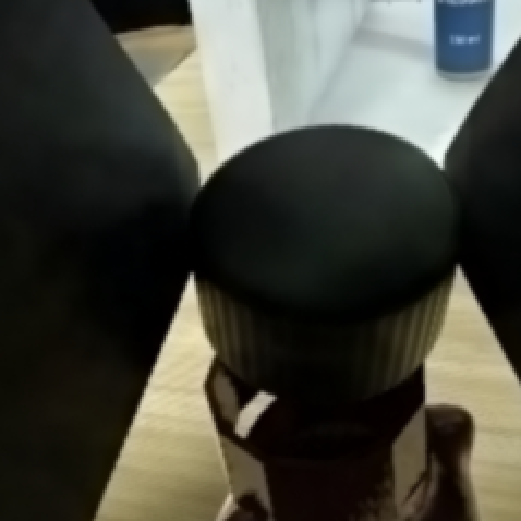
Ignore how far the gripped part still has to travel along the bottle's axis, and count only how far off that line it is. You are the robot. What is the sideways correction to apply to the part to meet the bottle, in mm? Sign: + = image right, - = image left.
-2.9 mm
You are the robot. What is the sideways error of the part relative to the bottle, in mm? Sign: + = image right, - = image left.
+2.9 mm
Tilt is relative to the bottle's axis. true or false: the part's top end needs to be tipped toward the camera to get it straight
false
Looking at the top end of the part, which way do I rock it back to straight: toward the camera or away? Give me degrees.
Away from the camera, 16°
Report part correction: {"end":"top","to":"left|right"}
{"end":"top","to":"left"}
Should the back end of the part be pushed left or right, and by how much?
Left, 3°
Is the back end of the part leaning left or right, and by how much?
Right, 3°
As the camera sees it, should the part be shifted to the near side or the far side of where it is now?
the near side
